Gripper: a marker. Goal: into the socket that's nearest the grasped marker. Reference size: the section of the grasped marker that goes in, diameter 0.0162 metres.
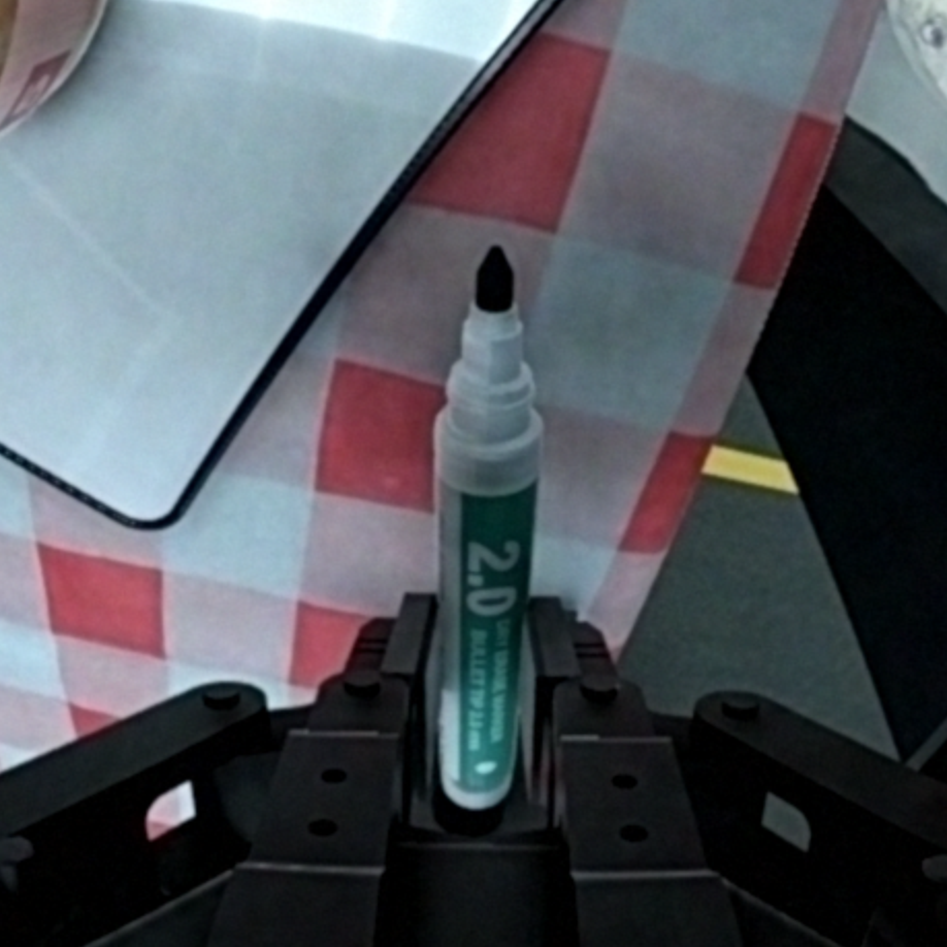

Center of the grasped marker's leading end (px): (476, 782)
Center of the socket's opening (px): (468, 804)
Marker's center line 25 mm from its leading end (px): (478, 720)
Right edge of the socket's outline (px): (505, 805)
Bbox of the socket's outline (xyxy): [430, 773, 505, 837]
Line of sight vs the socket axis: 30 deg
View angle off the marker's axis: 32 deg
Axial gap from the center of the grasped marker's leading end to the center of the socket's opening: 2 mm
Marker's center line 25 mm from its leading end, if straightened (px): (478, 720)
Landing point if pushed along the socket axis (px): (476, 787)

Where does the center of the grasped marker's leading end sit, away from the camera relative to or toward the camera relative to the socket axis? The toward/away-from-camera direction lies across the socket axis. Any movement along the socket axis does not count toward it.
Away

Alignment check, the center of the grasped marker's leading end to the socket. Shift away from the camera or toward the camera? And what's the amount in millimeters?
Toward, 5 mm
